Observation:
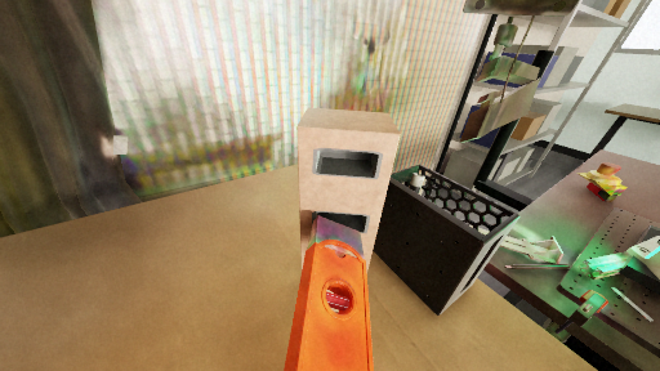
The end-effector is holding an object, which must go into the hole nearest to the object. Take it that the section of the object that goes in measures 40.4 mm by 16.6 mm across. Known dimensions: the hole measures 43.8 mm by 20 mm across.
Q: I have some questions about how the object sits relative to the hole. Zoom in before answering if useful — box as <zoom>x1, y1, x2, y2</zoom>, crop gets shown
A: <zoom>220, 130, 440, 350</zoom>
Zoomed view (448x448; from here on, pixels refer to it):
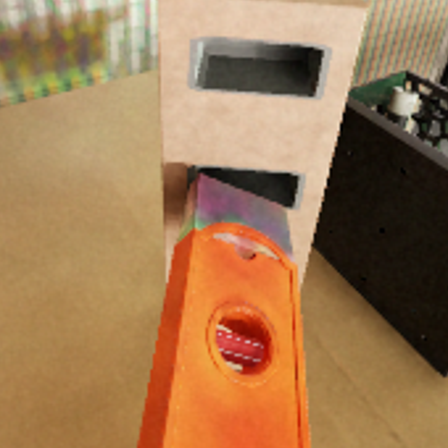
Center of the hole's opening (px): (244, 187)
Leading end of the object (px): (239, 193)
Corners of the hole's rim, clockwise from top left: (193, 165), (300, 174), (293, 208), (192, 200)
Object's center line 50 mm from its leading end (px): (232, 310)
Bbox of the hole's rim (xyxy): [192, 165, 300, 208]
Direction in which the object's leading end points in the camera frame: [0.07, -0.62, 0.78]
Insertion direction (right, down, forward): [0.06, -0.55, 0.83]
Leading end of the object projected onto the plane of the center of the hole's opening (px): (239, 184)
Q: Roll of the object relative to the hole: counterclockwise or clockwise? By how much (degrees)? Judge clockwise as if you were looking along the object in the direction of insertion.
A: Clockwise, 25 deg
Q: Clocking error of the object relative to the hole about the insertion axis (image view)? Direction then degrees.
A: CW 25 deg
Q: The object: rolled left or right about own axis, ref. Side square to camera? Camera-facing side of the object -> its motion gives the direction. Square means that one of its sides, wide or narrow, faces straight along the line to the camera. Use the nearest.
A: Right
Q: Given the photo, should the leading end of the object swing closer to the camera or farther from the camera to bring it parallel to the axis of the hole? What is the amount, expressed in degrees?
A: Farther, 5 deg
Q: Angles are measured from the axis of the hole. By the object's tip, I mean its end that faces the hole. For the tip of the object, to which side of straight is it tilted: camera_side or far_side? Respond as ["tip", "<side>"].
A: ["tip", "camera_side"]
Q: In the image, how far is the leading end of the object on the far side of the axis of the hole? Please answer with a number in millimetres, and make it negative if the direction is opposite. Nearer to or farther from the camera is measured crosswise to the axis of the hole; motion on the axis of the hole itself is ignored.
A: -2
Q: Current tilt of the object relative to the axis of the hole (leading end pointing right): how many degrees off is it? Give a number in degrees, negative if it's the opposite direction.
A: 0
